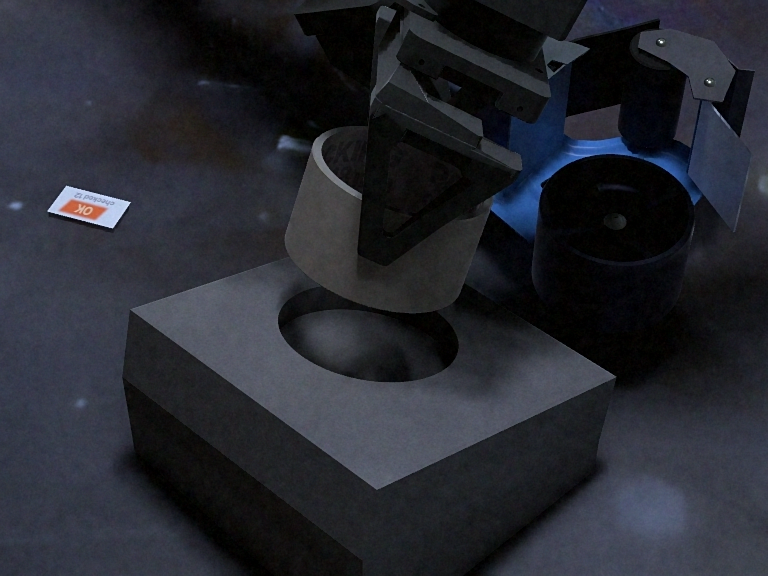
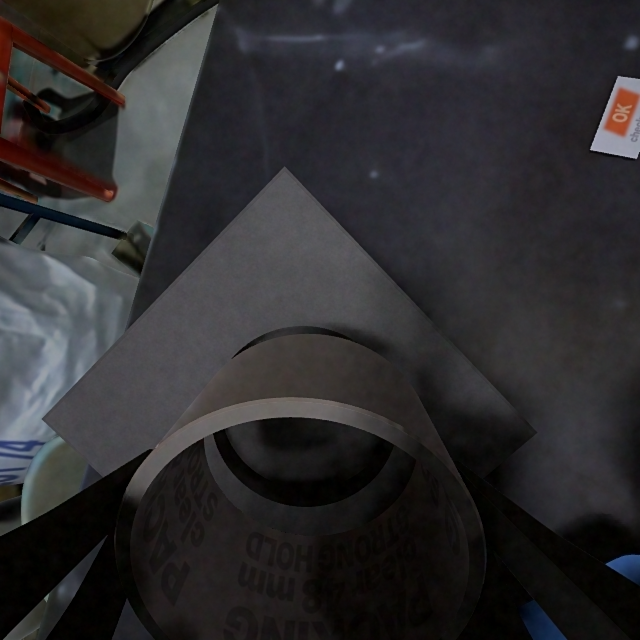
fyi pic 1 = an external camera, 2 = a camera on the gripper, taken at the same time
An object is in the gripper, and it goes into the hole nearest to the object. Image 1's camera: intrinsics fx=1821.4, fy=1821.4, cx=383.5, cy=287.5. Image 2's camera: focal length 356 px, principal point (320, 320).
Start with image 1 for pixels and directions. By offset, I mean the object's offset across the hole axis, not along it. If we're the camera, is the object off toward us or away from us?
away from us
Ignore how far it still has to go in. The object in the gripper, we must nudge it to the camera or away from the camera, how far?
To the camera, 4 mm.
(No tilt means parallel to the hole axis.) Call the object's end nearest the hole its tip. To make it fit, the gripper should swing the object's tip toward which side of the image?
Right
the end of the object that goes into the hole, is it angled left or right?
left
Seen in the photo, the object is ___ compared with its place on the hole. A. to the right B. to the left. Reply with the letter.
B
